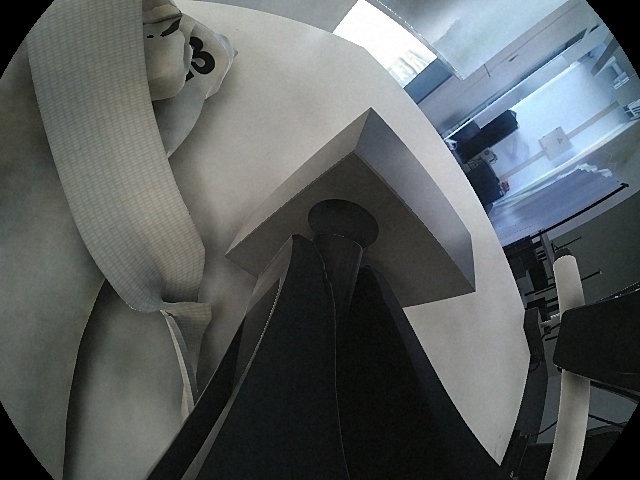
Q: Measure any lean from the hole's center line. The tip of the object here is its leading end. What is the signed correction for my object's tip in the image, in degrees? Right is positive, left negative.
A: 3°
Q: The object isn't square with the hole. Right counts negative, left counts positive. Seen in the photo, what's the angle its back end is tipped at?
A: -3°
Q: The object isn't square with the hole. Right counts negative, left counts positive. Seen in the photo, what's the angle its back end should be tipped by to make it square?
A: 3°
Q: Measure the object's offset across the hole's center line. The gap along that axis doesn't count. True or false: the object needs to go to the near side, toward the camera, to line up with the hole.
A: True
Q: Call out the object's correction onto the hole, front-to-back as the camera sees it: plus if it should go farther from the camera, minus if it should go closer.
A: -4.9 mm
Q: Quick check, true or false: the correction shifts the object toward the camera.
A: True
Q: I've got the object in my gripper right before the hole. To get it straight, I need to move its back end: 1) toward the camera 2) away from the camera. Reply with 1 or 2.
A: 1
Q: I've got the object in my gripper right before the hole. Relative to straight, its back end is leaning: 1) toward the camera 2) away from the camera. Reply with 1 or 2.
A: 2
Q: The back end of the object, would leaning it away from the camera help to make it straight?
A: No
